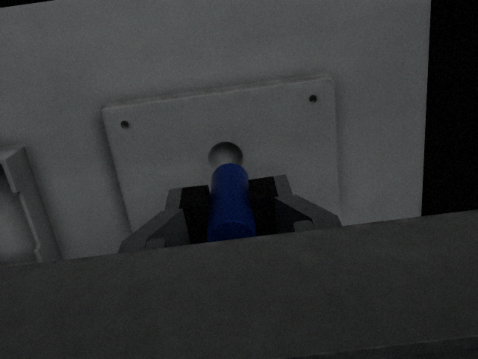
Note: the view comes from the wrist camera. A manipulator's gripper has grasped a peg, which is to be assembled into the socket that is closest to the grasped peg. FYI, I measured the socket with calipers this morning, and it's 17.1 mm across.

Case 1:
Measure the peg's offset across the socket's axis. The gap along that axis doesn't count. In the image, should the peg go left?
Yes
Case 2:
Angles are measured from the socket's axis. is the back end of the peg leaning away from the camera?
yes
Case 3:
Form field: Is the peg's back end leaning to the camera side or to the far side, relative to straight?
The back end leans 2.4° to the far side.
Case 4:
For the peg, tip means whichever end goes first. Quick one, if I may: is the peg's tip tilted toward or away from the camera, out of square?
Toward
